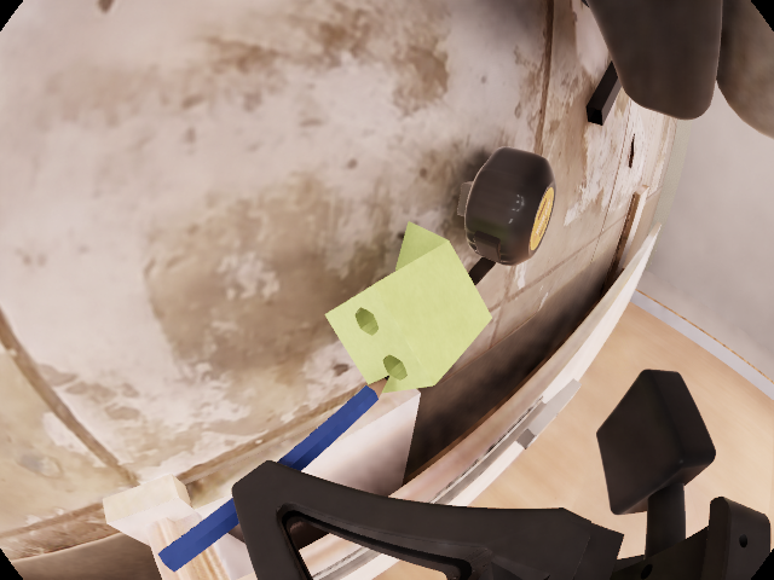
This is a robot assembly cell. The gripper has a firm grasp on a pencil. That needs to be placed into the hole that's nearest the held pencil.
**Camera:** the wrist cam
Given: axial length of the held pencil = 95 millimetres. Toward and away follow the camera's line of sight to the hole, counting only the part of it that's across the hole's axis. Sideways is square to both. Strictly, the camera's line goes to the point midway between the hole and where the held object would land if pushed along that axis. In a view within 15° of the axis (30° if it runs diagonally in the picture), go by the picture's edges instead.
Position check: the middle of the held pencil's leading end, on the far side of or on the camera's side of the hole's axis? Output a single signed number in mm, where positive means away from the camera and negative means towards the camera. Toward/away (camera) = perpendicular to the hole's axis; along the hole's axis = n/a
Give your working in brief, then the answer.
Leading end at (389, 375), hole at (394, 367)
Gap along the axis ≈ 2.0 mm
Pushed straight in, it lands at (393, 372)
Its miss has a component of 4.4 px away from the camera
Scale that way ≈ 1.6 px/mm
Offset = 4.4 / 1.6 = 2.8 mm
=> 2.8
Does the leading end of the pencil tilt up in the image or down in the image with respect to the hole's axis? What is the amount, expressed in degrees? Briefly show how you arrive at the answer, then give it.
Leading end at (389, 375)
50 mm back along its center line: (283, 470)
If it were straight, that would be at (280, 467)
The difference has a component of 4.8 px down in the image
At about 3.52 px/mm, that's 4.8 / 3.52 = 1.4 mm
Its back end leans asin(1.4 / 50) = 2° that way, so its leading end points up in the image
=> Up, 2 degrees
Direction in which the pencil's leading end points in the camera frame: [0.60, -0.41, 0.68]
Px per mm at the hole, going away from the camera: 1.6
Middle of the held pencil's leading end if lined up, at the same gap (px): (391, 370)
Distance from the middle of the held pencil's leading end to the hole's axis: 2.9 mm
